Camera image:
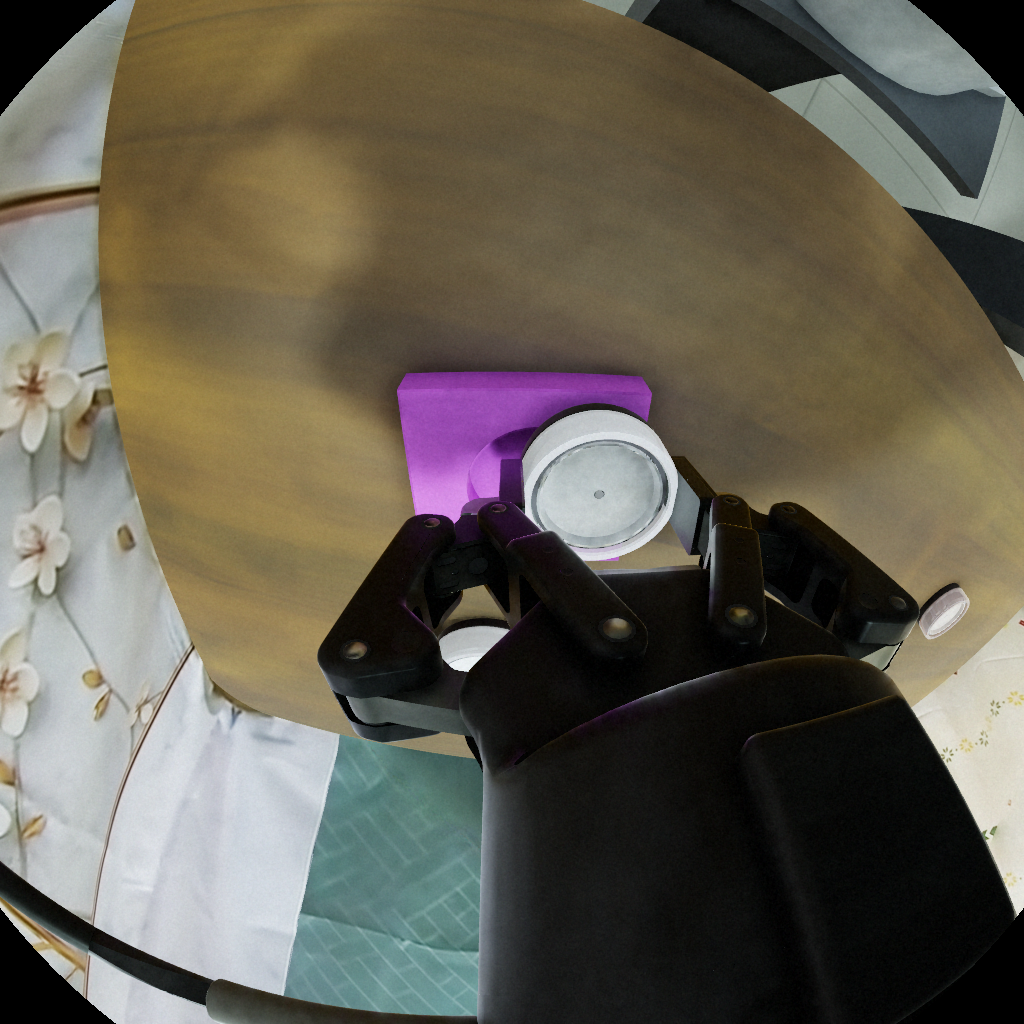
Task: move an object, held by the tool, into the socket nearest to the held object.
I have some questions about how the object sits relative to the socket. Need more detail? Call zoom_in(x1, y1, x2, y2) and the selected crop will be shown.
zoom_in(430, 310, 830, 710)
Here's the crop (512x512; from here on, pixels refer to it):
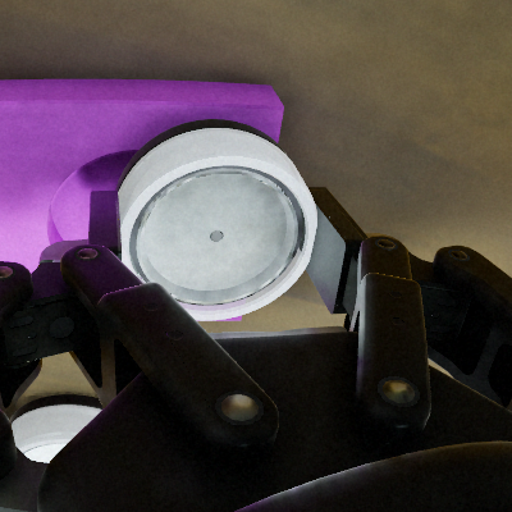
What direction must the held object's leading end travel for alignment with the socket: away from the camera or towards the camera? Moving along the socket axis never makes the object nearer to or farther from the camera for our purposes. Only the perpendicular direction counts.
Away
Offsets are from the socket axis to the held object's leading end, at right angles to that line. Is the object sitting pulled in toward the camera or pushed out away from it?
Pulled in toward the camera, 11.8 mm.
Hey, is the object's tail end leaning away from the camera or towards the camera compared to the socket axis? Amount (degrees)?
1° towards
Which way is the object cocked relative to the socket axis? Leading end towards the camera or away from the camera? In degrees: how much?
1° away
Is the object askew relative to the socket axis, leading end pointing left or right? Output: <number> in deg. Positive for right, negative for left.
-2
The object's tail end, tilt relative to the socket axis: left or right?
Right
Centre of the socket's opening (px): (137, 229)
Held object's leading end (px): (206, 202)
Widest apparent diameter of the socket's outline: 181 px
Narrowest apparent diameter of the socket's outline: 146 px
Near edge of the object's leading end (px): (197, 118)
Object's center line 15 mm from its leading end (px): (215, 230)
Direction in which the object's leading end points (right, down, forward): [-0.01, -0.62, 0.79]
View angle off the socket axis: 37°
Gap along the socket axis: 0.0069 m
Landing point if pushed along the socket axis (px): (204, 190)
